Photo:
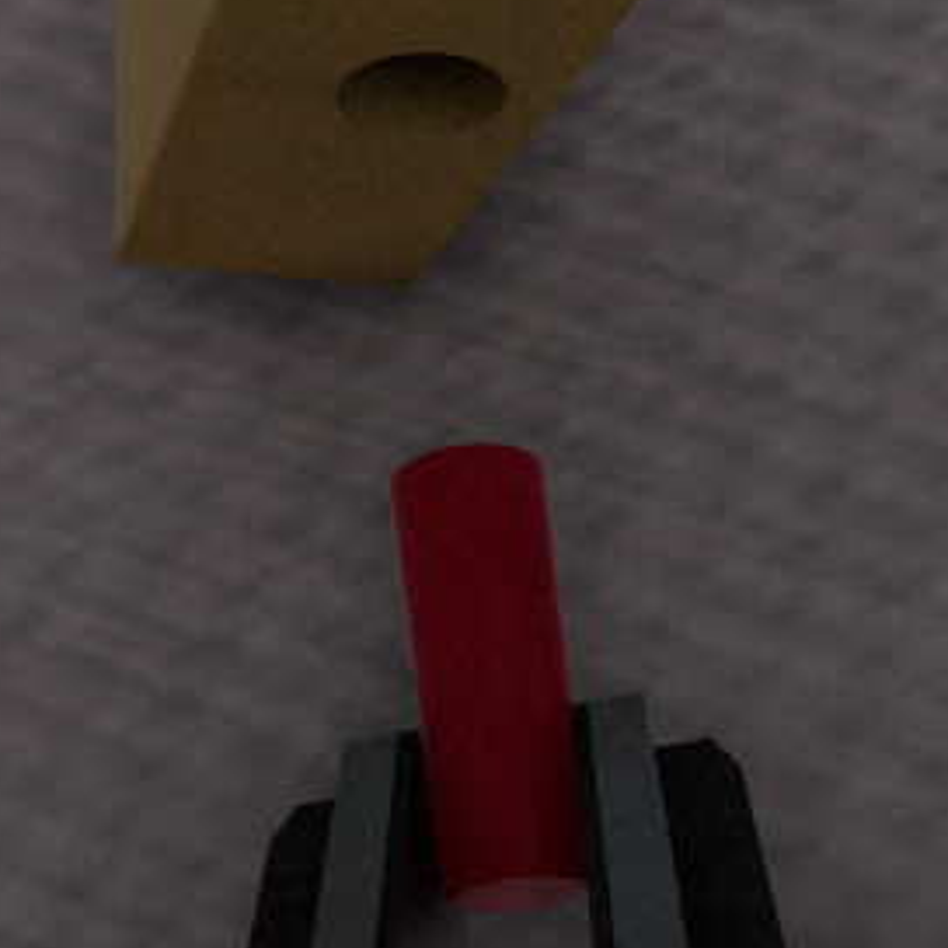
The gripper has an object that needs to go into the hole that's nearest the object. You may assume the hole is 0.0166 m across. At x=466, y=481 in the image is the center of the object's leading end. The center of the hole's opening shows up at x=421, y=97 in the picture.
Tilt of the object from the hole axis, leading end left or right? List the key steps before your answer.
Leading end at x=466, y=481
30 mm back along its center line: x=504, y=780
If it were straight, that would be at x=480, y=796
The difference has a component of 23.5 px right
At about 11.11 px/mm, that's 23.5 / 11.11 = 2.1 mm
Its tail end leans asin(2.1 / 30) = 4° that way, so its leading end points left
So: left
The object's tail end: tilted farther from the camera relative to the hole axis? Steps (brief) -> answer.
If it were straight, the object would be seen about 74° from end-on
It's seen about 63° from end-on
Its tail end leans 74 - 63 = 11° closer to the camera, so its leading end points farther from the camera
So: no
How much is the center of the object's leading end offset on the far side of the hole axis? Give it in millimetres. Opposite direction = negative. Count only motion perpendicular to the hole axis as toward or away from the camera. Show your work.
Leading end at x=466, y=481, hole at x=421, y=97
Gap along the axis ≈ 37.0 mm
Pushed straight in, it lands at x=450, y=129
Its miss has a component of 33.6 px farther from the camera
Scale that way ≈ 4.89 px/mm
Offset = 33.6 / 4.89 = 6.9 mm
So: 6.9
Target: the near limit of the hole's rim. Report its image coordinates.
x=419, y=52
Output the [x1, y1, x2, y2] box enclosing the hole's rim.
[336, 52, 507, 137]
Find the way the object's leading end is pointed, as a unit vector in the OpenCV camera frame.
[-0.11, -0.90, 0.42]
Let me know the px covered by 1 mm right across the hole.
10.3
